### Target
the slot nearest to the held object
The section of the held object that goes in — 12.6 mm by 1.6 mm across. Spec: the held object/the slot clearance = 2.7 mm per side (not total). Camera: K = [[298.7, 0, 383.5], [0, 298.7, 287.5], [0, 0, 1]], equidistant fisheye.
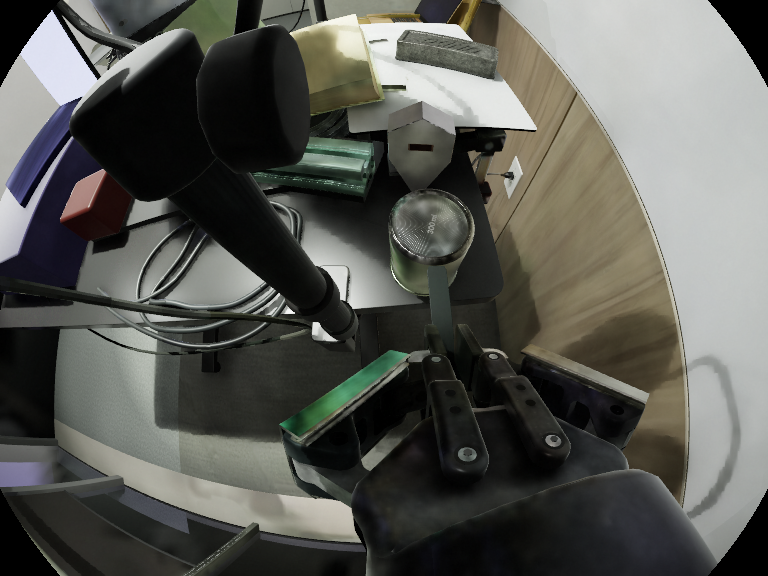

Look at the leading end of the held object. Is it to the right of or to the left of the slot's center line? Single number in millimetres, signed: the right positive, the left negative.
+10
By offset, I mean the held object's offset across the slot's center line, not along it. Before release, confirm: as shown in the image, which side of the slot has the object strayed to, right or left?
Right
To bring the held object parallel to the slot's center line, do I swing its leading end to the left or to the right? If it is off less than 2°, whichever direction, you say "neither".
Right
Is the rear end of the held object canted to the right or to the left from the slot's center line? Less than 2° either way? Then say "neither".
Right
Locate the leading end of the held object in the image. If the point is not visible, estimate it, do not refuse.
(436, 266)
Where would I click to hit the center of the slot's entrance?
(420, 147)
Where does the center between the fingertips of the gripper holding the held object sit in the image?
(444, 339)
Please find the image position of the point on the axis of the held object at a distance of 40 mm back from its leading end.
(442, 328)
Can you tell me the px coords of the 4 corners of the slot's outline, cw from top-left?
(409, 144), (432, 145), (431, 151), (409, 150)
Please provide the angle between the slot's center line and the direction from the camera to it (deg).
43°
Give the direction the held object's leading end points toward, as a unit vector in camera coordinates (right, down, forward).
[-0.03, -0.95, 0.31]
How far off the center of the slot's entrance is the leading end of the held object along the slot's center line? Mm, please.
107 mm
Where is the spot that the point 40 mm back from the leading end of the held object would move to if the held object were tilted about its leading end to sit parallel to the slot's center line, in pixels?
(436, 328)
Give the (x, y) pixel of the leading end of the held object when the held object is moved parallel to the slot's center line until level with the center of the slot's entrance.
(432, 147)
